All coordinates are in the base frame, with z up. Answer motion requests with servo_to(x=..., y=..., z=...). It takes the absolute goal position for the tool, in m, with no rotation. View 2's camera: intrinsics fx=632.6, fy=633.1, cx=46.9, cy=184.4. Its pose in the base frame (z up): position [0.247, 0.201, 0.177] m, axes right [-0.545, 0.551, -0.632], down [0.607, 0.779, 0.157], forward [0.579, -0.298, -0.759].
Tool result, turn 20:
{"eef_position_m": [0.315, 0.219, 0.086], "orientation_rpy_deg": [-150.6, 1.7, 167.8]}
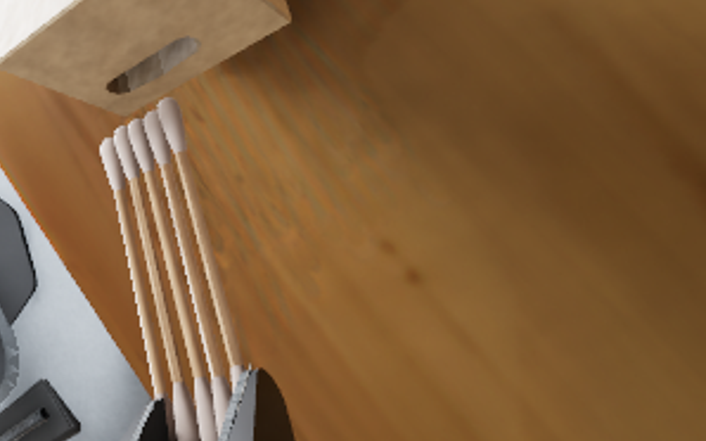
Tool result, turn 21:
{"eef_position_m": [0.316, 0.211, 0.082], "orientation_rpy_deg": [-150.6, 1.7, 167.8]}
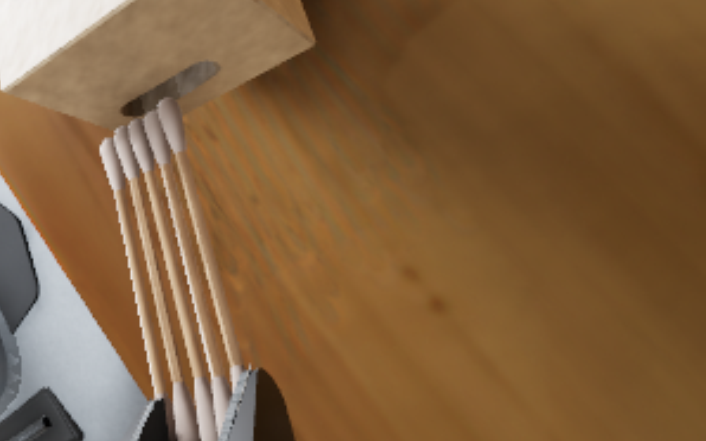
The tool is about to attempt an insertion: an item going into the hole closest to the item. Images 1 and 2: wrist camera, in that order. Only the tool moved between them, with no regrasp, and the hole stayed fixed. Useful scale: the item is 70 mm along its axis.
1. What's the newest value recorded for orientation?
[-150.6, 1.7, 167.8]
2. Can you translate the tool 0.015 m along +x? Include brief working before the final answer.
Now at [0.316, 0.211, 0.082]
Move by [0.015, 0.000, 0.000]
x: 0.316 + 0.015 = 0.331
y: 0.211 + 0.000 = 0.211
z: 0.082 + 0.000 = 0.082
=> servo_to(x=0.331, y=0.211, z=0.082)
